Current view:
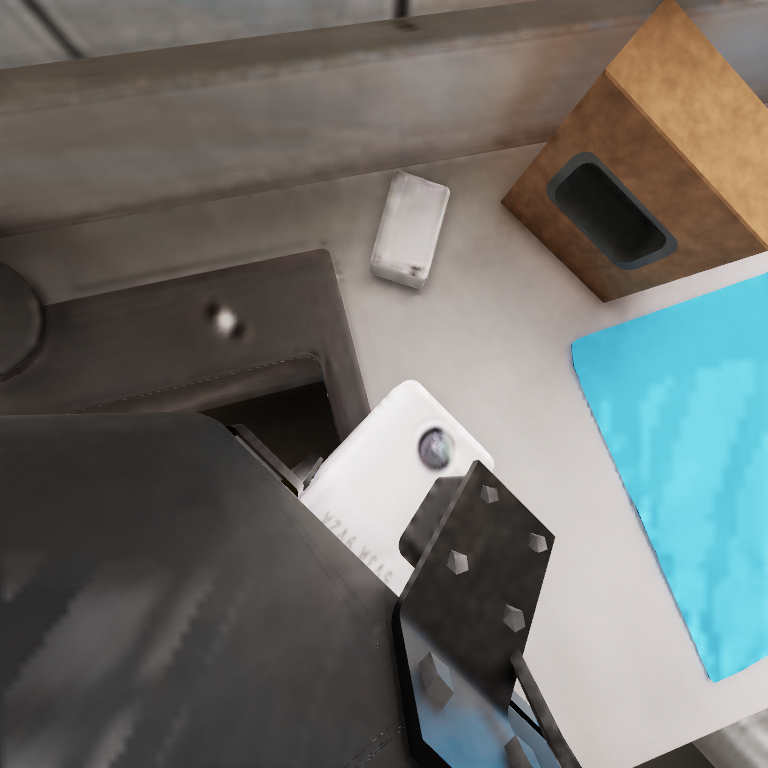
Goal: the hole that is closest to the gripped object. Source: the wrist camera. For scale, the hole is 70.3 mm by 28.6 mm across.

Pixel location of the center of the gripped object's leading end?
(447, 419)
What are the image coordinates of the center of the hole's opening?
(606, 217)
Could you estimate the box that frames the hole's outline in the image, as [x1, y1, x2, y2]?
[554, 164, 665, 262]
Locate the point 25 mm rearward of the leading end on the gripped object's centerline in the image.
(421, 452)
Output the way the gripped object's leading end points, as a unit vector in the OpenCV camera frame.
[0.66, -0.67, 0.35]
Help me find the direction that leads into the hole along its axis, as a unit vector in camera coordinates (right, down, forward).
[0.64, -0.76, 0.06]
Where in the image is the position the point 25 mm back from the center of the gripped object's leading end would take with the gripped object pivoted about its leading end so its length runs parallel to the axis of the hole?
(419, 453)
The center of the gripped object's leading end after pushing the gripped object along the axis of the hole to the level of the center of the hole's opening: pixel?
(610, 219)
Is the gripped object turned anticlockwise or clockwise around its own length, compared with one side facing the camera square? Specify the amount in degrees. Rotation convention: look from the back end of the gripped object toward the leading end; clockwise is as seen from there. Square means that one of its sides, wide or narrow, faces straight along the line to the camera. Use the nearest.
Clockwise, 19°
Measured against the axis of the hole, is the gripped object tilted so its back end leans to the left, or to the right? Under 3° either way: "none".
none
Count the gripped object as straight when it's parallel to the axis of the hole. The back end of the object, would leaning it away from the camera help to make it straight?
Yes
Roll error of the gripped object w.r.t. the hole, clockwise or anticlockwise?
Anticlockwise
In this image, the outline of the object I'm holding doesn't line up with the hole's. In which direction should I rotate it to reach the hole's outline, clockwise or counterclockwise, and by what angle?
Clockwise, 2°.
